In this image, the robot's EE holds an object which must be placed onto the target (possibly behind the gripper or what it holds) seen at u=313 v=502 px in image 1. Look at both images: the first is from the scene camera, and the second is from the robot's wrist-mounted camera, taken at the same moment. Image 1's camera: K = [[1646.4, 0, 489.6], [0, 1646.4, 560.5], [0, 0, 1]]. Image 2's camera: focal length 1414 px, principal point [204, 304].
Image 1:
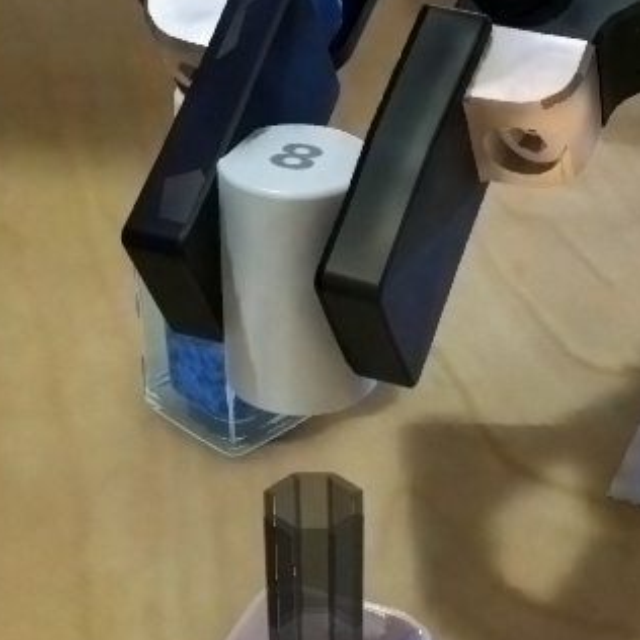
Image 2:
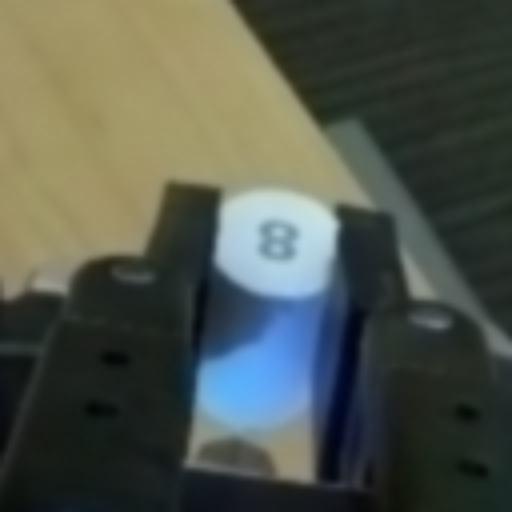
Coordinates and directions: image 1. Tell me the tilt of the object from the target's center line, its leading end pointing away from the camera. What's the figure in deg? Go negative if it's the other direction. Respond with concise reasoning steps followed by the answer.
Leading end at [302, 373]
20 mm back along its center line: [298, 219]
If it were straight, that would be at [300, 221]
The difference has a component of 1.8 px away from the camera
At about 4.5 px/mm, that's 1.8 / 4.5 = 0.4 mm
Its top leans asin(0.4 / 20) = 1° that way, so its leading end points towards the camera
=> -1

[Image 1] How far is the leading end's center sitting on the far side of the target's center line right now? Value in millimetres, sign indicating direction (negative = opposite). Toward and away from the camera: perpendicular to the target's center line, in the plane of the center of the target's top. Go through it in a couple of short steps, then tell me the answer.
Image 1: leading end at [302, 373], target at [313, 502]
Image 2: leading end at [250, 372], target at [233, 475]
Let g be the gap along the axis, d the offset away from image 1's camera, and s the offset to the right in image 1
s ≈ -1.2 mm
In image 1 it looks 15.1 mm out along the axis: 0.78 g + 0.62 d = 15.1
In image 2 it looks 13.9 mm out along the axis: 0.53 g - 0.76 d - 0.39 s = 13.9
Solving: g = 21.5 mm, d = -2.7 mm
=> -2.7

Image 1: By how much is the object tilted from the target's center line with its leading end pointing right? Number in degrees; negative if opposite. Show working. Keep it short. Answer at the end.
Leading end at [302, 373]
20 mm back along its center line: [298, 219]
If it were straight, that would be at [300, 221]
The difference has a component of 1.2 px left
At about 9.19 px/mm, that's 1.2 / 9.19 = 0.1 mm
Its top leans asin(0.1 / 20) = 0° that way
=> 0
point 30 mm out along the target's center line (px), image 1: [311, 298]
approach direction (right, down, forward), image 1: [-0.06, 0.76, 0.65]
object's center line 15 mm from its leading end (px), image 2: [264, 304]
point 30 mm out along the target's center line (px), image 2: [255, 352]
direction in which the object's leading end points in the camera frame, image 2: [-0.09, 0.61, 0.79]
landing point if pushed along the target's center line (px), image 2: [235, 458]
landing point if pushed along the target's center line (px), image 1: [304, 516]
